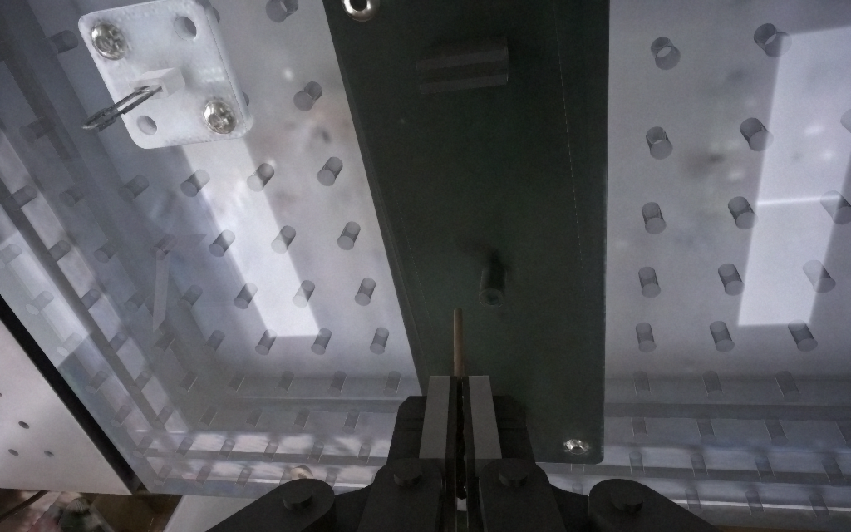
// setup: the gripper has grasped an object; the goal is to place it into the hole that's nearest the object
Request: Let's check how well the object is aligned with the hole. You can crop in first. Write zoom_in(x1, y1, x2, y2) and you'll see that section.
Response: zoom_in(370, 240, 540, 410)
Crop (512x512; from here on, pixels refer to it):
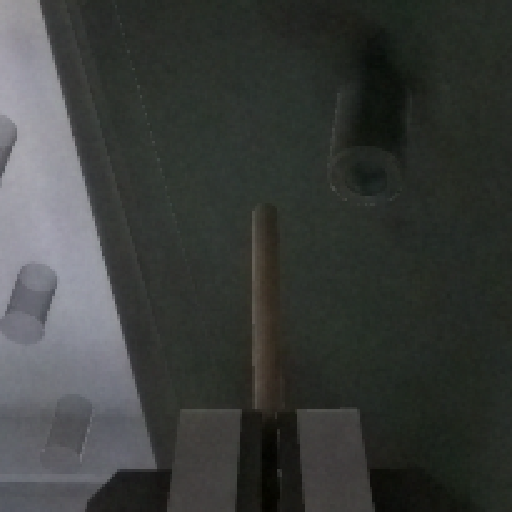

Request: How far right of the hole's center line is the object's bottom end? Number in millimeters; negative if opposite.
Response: -9.4

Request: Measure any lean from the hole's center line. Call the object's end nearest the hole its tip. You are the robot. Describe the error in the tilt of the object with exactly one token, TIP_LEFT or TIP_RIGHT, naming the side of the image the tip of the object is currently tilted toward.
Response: TIP_LEFT

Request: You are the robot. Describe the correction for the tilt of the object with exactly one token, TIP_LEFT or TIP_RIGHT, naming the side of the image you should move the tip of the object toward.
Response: TIP_RIGHT

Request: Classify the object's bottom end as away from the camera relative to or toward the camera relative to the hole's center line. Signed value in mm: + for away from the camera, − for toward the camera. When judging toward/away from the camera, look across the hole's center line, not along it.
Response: -2.7

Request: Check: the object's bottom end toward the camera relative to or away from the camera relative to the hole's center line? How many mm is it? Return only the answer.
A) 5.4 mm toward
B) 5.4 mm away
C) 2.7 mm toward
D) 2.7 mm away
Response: C

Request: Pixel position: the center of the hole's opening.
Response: (365, 178)

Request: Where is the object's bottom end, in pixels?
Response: (265, 211)

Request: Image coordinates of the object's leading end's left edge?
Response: (252, 210)

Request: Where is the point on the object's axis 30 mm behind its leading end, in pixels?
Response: (269, 448)

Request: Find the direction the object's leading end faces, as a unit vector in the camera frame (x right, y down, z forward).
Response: [0.04, -0.59, 0.81]

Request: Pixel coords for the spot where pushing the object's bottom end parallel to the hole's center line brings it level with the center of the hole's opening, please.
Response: (277, 144)

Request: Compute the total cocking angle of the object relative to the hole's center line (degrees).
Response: 7°
